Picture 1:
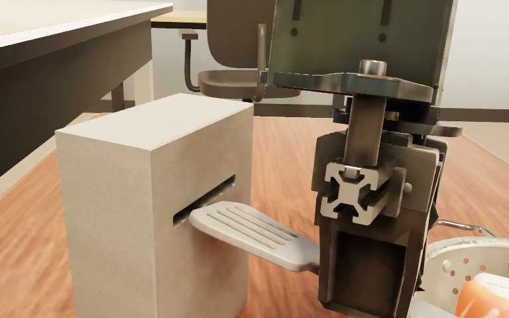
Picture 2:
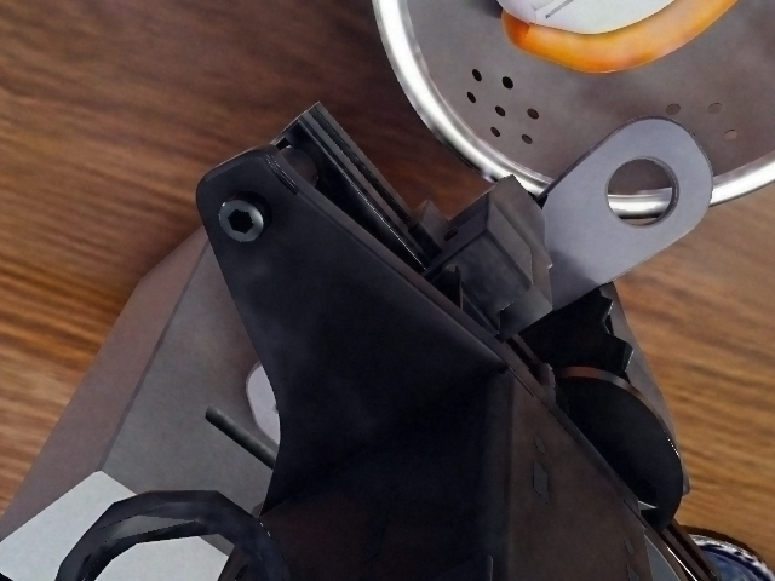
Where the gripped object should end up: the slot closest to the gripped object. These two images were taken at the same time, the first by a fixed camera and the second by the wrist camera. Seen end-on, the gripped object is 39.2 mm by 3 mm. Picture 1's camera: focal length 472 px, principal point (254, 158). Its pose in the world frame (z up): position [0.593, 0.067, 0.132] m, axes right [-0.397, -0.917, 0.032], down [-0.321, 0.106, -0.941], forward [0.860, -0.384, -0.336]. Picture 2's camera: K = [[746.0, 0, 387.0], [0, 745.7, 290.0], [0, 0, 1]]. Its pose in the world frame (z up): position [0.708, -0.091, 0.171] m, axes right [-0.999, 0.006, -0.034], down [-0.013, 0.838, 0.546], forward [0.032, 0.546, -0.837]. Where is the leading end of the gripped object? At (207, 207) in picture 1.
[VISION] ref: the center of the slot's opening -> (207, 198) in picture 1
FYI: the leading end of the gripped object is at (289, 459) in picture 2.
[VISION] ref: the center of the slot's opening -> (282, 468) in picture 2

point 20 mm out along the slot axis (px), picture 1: (261, 211)
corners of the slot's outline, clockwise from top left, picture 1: (172, 215), (235, 173), (235, 184), (173, 229)
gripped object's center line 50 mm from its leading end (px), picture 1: (343, 276)
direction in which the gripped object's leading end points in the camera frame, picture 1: [-0.85, -0.38, 0.35]
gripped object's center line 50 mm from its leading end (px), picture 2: (481, 311)
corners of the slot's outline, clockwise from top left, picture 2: (209, 402), (351, 511), (349, 528), (203, 418)
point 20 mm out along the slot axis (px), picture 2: (354, 421)
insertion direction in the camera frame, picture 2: [-0.75, 0.54, 0.38]
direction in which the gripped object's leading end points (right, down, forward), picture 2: [-0.77, 0.62, 0.18]
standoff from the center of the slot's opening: 1 mm
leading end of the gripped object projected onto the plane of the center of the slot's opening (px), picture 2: (287, 460)
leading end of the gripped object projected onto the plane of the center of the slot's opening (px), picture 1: (206, 206)
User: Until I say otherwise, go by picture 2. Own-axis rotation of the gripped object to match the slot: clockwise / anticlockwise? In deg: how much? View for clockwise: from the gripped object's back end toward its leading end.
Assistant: anticlockwise, 17°
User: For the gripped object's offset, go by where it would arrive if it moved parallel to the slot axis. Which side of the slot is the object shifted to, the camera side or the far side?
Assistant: The far side, 3 mm.
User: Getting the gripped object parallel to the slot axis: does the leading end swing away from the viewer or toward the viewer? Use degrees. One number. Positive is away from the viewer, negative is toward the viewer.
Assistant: 12
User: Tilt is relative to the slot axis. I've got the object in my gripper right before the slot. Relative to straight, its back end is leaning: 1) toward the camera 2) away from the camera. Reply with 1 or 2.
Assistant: 2
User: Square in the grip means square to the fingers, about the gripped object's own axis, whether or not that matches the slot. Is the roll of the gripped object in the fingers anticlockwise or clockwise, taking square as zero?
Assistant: clockwise
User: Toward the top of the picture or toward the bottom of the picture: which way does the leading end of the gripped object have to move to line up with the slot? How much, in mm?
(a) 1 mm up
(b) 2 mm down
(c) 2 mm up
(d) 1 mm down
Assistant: d
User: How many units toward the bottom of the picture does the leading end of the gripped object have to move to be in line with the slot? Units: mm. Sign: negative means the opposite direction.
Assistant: 1
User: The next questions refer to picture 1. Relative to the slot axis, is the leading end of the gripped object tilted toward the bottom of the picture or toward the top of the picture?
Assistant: up
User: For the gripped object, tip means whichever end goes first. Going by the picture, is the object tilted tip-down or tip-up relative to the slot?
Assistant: tip-up
